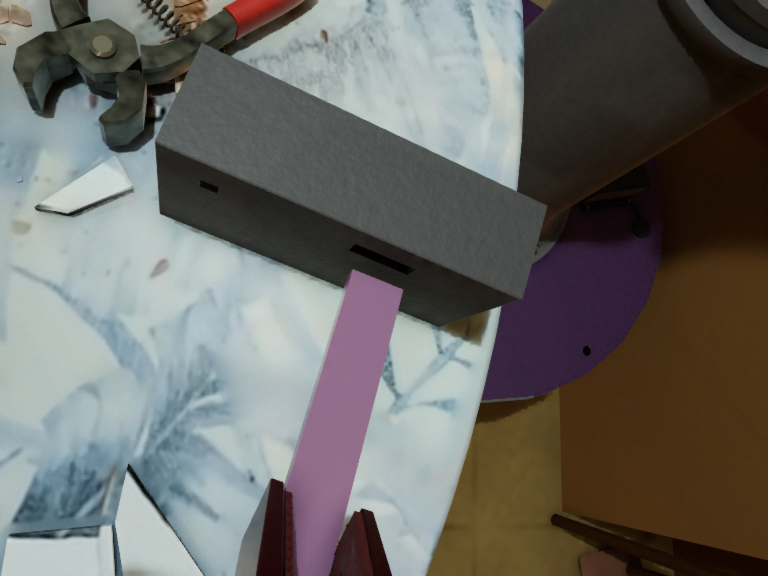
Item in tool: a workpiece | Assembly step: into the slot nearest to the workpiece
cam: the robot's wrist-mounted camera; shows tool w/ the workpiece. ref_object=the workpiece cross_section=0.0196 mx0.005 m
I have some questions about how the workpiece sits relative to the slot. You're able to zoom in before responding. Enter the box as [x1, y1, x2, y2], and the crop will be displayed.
[220, 180, 530, 490]
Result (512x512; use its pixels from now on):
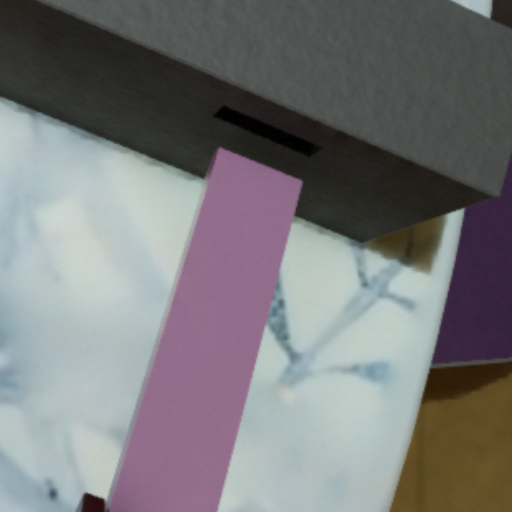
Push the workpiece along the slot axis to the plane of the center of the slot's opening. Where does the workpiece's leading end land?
(269, 132)
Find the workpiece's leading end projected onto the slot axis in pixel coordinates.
(255, 168)
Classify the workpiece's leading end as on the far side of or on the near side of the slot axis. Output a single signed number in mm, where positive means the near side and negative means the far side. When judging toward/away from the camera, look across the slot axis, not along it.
0.3
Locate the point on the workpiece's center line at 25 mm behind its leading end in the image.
(227, 273)
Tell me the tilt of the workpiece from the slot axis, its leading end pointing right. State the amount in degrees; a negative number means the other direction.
-3
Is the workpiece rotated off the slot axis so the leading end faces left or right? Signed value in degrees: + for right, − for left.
-3
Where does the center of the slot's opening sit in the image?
(267, 131)
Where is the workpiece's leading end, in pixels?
(257, 168)
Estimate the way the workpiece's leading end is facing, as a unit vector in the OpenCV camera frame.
[0.24, -0.86, 0.45]
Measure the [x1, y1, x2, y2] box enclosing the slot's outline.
[212, 105, 323, 156]
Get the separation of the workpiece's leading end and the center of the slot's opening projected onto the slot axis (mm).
8.7
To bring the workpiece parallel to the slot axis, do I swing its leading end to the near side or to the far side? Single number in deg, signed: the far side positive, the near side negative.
-10
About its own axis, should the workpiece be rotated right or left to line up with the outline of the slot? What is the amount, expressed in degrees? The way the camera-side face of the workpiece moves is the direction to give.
0°
